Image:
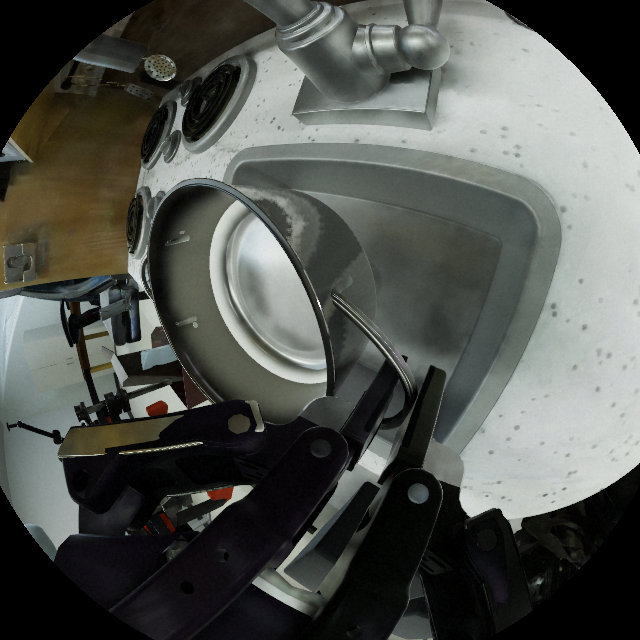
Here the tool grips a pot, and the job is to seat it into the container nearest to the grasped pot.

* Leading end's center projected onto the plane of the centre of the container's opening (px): (301, 286)
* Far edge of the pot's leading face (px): (236, 292)
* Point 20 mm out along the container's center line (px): (296, 284)
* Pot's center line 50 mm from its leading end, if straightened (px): (219, 294)
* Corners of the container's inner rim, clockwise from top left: (235, 162), (544, 211), (428, 464), (208, 325)
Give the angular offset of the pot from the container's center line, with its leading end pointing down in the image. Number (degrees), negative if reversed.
-14
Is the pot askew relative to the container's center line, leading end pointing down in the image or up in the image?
Up
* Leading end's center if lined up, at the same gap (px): (302, 283)
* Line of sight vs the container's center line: 34 degrees
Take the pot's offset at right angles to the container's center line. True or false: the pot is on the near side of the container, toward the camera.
False
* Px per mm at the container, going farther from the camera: 1.3
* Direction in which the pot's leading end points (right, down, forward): [0.52, -0.40, 0.75]
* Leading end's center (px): (288, 287)
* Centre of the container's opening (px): (316, 282)
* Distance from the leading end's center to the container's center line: 11.5 mm
